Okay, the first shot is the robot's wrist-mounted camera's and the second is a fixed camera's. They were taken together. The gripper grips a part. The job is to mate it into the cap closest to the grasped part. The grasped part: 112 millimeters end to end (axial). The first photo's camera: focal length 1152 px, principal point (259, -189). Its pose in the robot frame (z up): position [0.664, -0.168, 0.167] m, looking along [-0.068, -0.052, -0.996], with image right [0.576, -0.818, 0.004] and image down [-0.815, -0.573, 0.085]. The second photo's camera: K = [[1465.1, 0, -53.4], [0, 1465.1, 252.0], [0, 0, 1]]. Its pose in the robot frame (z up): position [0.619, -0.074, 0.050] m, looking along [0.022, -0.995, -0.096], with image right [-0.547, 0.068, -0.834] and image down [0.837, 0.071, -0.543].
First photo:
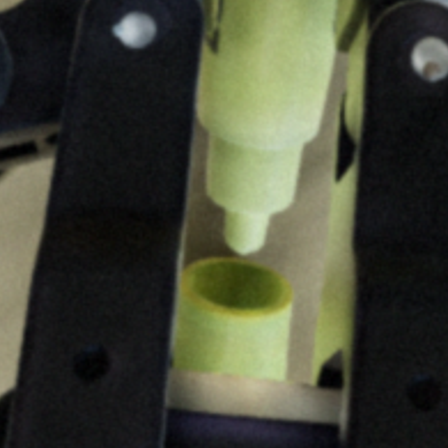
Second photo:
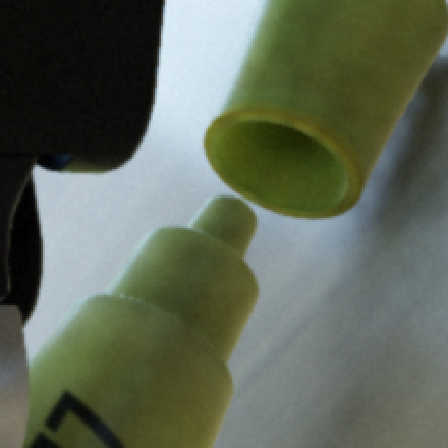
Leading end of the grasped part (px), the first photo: (242, 254)
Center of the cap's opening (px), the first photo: (236, 284)
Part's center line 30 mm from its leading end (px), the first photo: (267, 44)
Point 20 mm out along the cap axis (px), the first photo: (256, 144)
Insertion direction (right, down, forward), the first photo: [-0.14, 0.99, 0.08]
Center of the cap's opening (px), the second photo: (280, 167)
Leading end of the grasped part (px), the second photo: (241, 198)
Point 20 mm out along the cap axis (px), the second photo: (200, 336)
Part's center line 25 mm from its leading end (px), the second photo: (118, 406)
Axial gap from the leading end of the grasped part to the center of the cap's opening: 0.005 m
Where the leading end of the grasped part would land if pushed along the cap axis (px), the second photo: (261, 155)
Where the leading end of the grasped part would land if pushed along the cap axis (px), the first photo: (236, 292)
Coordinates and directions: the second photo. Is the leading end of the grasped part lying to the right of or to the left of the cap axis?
Left
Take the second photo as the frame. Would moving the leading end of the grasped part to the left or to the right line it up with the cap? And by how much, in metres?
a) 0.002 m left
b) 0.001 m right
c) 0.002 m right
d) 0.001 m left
c
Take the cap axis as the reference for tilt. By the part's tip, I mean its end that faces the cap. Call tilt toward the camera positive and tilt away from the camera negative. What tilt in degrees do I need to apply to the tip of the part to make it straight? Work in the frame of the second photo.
+3°
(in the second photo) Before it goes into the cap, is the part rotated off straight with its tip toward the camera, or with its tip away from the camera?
It's rotated with its tip away from the camera.
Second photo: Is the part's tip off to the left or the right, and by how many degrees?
The right, 4°
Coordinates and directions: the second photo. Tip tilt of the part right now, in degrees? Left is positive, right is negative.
-4°
